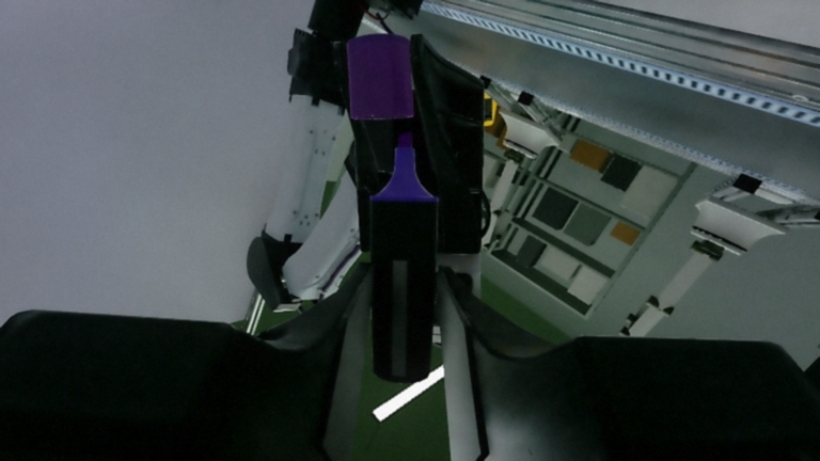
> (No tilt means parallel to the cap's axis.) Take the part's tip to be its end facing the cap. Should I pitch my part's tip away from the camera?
No.
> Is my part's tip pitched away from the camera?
Yes.
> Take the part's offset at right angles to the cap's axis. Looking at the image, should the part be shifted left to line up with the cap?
Yes
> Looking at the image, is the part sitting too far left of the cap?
No
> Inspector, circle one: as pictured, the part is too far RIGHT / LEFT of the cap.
Right
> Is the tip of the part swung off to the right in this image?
Yes.
